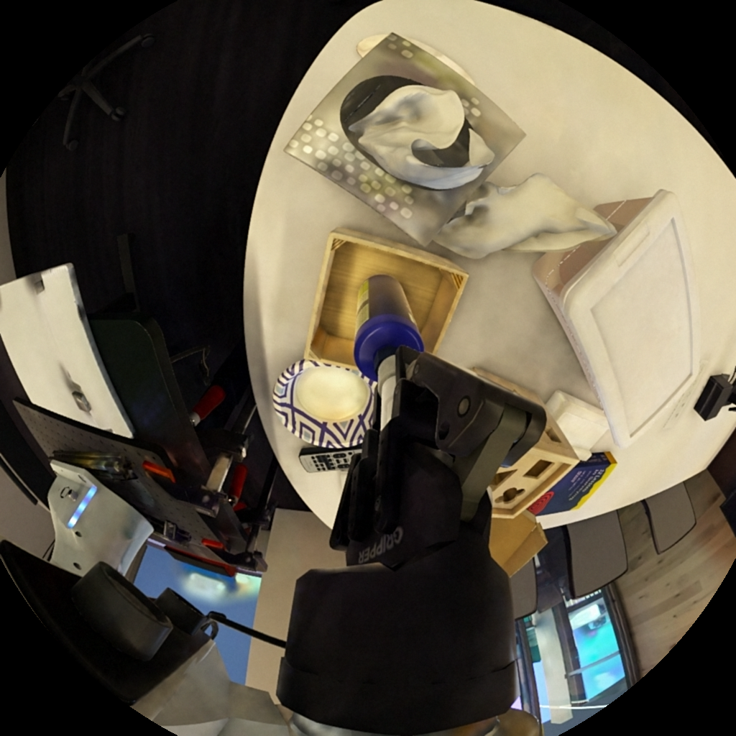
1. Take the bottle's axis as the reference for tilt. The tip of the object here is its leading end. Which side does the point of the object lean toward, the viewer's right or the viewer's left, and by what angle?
The viewer's right, 4°

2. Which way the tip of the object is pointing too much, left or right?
It points too much to the right.

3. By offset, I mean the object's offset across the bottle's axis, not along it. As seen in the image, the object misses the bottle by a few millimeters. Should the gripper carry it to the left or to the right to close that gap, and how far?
To the left, 5 mm
